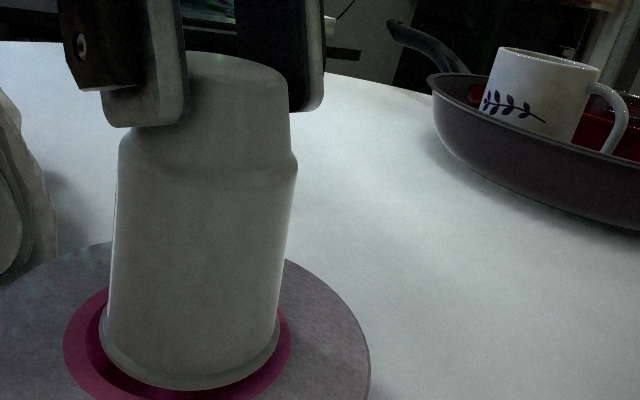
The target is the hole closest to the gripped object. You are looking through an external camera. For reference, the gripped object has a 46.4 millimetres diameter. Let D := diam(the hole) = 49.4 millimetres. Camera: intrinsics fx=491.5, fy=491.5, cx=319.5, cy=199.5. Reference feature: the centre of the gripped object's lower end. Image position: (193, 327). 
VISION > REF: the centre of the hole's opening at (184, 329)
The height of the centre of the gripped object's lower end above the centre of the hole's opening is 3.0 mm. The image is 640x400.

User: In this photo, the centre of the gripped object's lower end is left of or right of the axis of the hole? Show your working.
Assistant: Leading end at (193, 327), hole at (184, 329)
Gap along the axis ≈ 3.0 mm
Pushed straight in, it lands at (192, 336)
Its miss has a component of 8.6 px right
Scale that way ≈ 3.77 px/mm
Offset = 8.6 / 3.77 = 2.3 mm
So: right
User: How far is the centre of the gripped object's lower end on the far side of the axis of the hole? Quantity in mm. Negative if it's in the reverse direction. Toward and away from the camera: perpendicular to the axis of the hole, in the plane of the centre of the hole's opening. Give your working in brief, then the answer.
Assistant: Leading end at (193, 327), hole at (184, 329)
Gap along the axis ≈ 3.0 mm
Pushed straight in, it lands at (192, 336)
Its miss has a component of 6.5 px toward the camera
Scale that way ≈ 2.48 px/mm
Offset = 6.5 / 2.48 = 2.6 mm
So: -2.6
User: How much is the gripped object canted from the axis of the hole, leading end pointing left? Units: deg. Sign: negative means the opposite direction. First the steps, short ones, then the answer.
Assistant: Leading end at (193, 327)
50 mm back along its center line: (212, 155)
If it were straight, that would be at (210, 155)
The difference has a component of 2.1 px right
At about 4.5 px/mm, that's 2.1 / 4.5 = 0.5 mm
Its rear end leans asin(0.5 / 50) = 1° that way, so its leading end points left
So: 1
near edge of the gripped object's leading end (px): (187, 394)
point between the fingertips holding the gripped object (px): (224, 120)
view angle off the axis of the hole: 49°
